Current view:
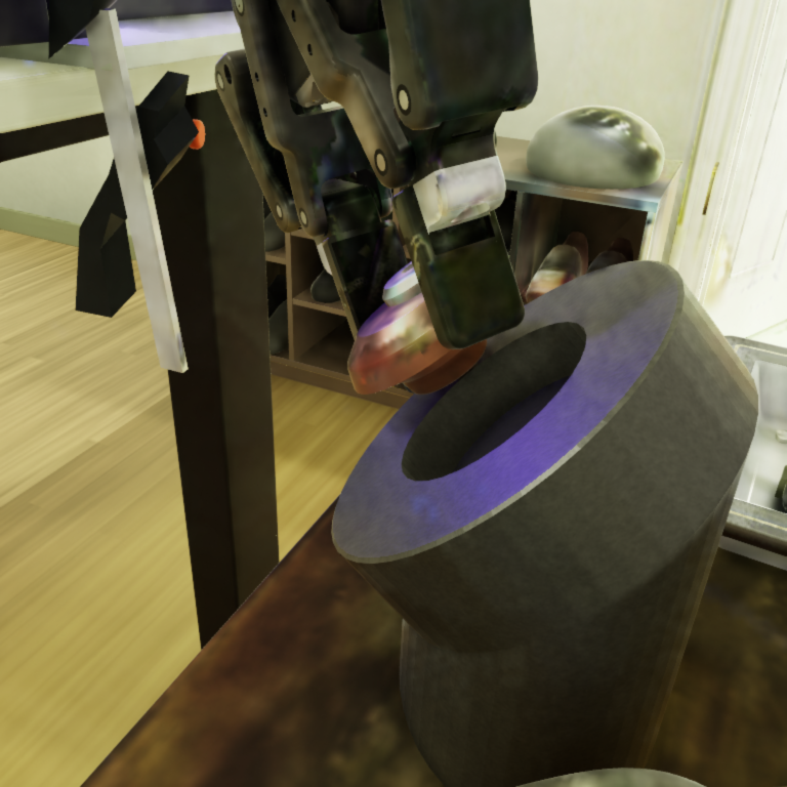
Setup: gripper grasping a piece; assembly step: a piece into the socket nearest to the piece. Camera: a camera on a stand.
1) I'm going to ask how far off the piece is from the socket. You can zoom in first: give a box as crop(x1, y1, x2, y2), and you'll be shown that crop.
crop(210, 180, 620, 590)
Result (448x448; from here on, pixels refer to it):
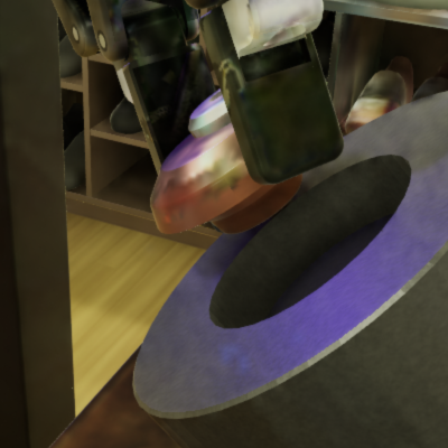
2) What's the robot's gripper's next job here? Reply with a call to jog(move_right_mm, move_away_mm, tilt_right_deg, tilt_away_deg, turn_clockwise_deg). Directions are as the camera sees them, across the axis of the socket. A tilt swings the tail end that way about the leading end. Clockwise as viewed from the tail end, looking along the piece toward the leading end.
jog(2.3, -32.5, -4, 2, 0)
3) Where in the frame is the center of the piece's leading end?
(263, 205)
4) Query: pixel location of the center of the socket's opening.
(305, 238)
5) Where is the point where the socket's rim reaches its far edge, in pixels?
(281, 211)
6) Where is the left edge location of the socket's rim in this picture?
(209, 317)
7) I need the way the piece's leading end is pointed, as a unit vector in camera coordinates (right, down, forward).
[0.58, 0.76, 0.29]
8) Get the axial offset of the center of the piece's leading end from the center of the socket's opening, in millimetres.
2 mm
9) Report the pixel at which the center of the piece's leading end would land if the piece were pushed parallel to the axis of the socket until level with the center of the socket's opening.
(269, 211)
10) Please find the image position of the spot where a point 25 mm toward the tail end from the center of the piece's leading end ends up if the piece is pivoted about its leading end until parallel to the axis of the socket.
(198, 128)
